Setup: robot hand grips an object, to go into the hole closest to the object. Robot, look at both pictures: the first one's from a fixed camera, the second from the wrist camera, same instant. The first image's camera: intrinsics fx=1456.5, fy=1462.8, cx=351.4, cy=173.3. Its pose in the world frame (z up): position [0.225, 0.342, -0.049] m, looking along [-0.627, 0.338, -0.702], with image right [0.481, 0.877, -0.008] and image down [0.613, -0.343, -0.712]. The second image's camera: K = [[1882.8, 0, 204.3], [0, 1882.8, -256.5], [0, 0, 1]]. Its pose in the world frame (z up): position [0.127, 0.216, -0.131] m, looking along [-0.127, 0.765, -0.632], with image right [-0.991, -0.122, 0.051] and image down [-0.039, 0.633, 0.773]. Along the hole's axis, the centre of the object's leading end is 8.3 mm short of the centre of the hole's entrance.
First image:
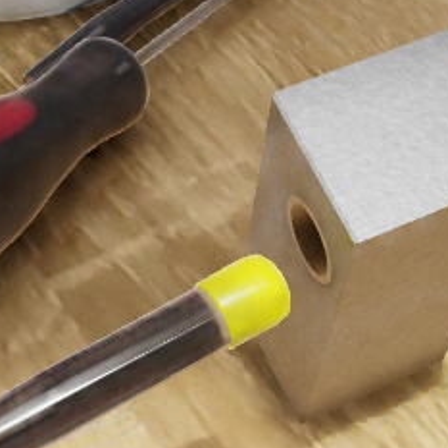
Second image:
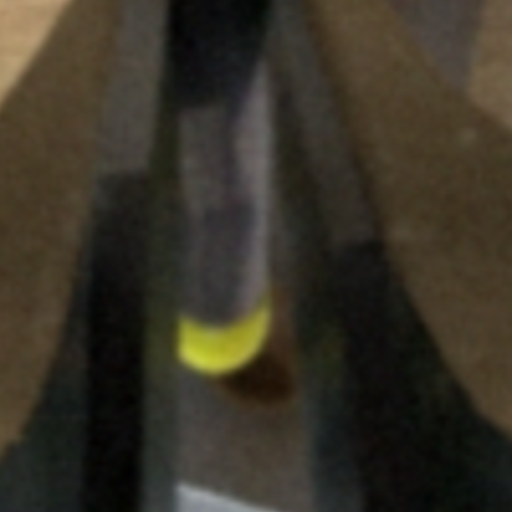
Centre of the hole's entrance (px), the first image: (308, 239)
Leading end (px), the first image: (276, 281)
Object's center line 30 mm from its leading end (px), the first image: (89, 384)
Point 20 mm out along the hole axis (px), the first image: (184, 290)
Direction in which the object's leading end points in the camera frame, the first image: [0.81, -0.42, 0.41]
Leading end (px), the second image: (216, 327)
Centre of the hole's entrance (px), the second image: (261, 347)
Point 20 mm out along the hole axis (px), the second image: (292, 267)
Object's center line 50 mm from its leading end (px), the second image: (214, 79)
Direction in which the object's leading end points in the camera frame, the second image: [0.01, 0.64, 0.77]
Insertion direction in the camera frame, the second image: [-0.12, 0.63, 0.76]
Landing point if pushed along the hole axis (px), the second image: (205, 359)
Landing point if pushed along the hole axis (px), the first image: (327, 260)
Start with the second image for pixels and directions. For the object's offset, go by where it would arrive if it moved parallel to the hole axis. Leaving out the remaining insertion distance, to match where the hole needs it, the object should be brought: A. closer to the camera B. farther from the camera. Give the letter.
B
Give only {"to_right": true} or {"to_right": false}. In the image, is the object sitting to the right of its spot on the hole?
{"to_right": false}
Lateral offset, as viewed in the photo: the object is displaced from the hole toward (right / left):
Left
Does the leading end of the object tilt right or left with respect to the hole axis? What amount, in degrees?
Right, 7 deg
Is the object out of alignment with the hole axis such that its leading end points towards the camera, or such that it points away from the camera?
Away
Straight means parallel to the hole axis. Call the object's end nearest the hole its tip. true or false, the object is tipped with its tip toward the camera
false
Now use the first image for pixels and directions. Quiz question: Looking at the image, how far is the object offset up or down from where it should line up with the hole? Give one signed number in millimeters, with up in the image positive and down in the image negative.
-3.8 mm
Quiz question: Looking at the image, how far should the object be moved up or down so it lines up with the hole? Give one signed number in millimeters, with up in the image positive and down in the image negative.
+3.8 mm
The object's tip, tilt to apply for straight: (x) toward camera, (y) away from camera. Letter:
x
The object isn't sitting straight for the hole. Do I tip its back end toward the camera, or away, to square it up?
Away
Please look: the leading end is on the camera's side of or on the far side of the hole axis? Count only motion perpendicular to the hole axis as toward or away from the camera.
Camera's side
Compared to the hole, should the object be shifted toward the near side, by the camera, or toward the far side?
Toward the far side, 4.8 mm.
